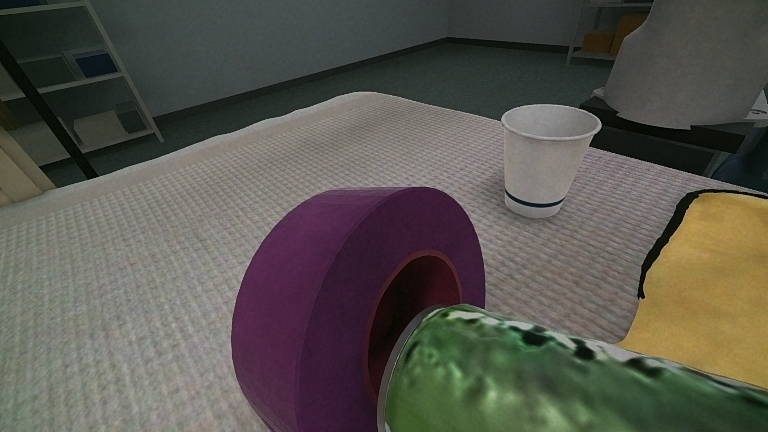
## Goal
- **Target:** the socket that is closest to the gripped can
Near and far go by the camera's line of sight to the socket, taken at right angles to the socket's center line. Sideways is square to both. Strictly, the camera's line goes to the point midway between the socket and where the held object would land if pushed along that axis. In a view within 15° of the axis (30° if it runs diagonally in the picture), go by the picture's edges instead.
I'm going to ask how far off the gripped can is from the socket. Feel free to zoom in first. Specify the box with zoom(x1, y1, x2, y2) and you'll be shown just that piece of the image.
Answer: zoom(250, 82, 600, 432)
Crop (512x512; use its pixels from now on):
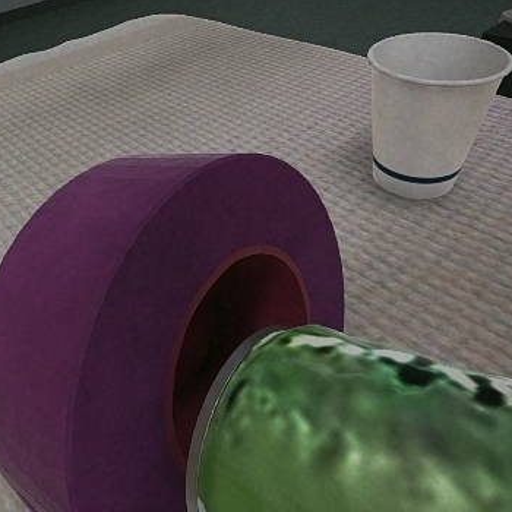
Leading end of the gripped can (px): [257, 431]
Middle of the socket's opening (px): [251, 363]
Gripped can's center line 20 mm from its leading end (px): [334, 468]
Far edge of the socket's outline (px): [299, 387]
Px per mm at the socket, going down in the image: 3.7
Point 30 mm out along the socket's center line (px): [352, 399]
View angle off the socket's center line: 57.3°
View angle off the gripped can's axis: 61.5°
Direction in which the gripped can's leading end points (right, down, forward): [-0.74, -0.07, 0.67]
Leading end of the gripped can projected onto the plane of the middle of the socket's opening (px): [219, 412]
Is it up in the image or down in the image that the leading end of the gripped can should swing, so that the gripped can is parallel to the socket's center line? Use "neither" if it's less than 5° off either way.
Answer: neither
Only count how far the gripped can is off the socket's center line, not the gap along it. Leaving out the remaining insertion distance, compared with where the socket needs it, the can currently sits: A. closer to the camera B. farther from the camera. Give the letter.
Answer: A
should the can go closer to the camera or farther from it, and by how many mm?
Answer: farther from the camera, 7.1 mm
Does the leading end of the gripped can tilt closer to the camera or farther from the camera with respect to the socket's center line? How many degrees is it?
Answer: 1.3° closer
